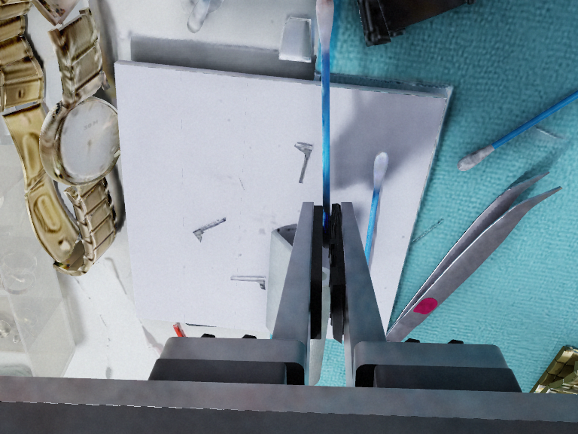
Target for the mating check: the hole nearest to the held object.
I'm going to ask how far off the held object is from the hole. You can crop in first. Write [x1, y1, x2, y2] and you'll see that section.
[230, 160, 400, 330]
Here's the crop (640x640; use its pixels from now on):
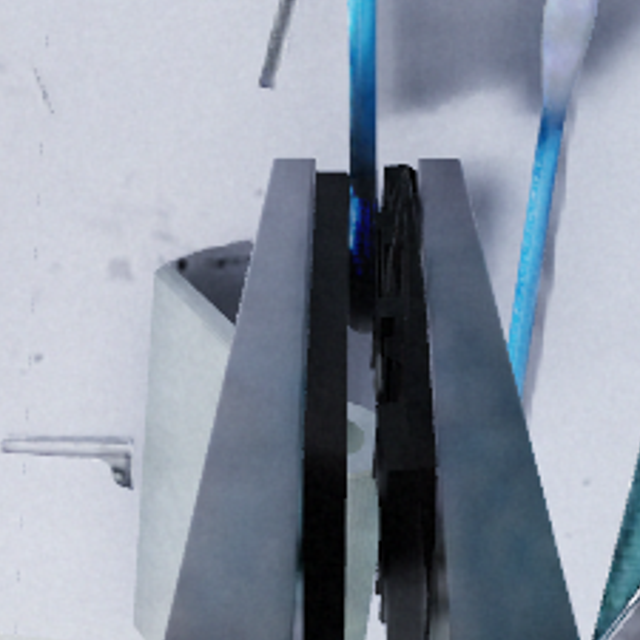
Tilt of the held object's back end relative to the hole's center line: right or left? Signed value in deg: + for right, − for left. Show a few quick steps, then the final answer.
Leading end at [365, 330]
30 mm back along its center line: [364, 33]
If it were straight, that would be at [403, 41]
The difference has a component of 39.4 px left
At about 11.71 px/mm, that's 39.4 / 11.71 = 3.4 mm
Its back end leans asin(3.4 / 30) = 7° that way, so its leading end points right
Final answer: -7
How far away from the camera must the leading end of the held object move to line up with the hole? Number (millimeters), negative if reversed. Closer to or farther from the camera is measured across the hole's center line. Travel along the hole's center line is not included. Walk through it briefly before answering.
Leading end at [365, 330], hole at [332, 435]
Gap along the axis ≈ 11.4 mm
Pushed straight in, it lands at [352, 427]
Its miss has a component of 10.4 px farther from the camera
Scale that way ≈ 6.26 px/mm
Offset = 10.4 / 6.26 = 1.7 mm
Final answer: -1.7
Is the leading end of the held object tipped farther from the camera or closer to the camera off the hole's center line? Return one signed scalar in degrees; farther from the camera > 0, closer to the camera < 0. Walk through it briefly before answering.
If it were straight, the held object would be seen about 56° from end-on
It's seen about 59° from end-on
Its back end leans 59 - 56 = 3° farther from the camera, so its leading end points closer to the camera
Final answer: -3
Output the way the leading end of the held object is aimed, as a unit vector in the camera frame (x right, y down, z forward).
[0.04, 0.88, 0.47]
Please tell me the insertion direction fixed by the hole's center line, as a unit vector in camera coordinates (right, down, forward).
[-0.07, 0.86, 0.51]
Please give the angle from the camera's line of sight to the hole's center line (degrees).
53°
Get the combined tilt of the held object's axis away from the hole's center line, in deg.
7°
